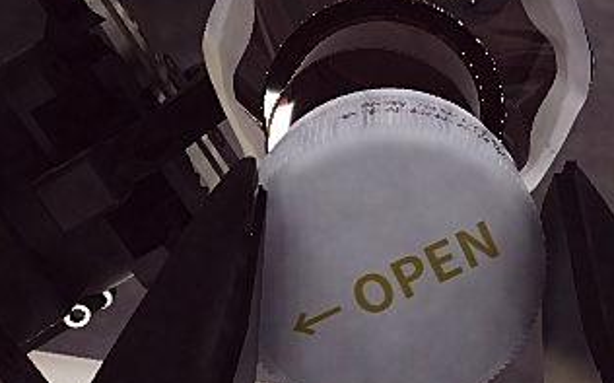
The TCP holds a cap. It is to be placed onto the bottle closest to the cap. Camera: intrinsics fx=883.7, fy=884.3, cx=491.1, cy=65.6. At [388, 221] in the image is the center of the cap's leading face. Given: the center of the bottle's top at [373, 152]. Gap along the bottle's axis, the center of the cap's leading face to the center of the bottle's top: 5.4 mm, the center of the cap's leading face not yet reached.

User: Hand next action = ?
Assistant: Tilt the cap's rear end 5° to the left and 6° further from the camera, pivoting on its leading end. Move the cap 0.3 cm to the left and 0.5 cm nearer to the camera. Then slide it straight on.
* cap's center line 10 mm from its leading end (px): [390, 257]
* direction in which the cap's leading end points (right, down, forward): [-0.14, -0.19, 0.97]
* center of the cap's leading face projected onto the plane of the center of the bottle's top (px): [391, 201]
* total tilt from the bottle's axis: 8°
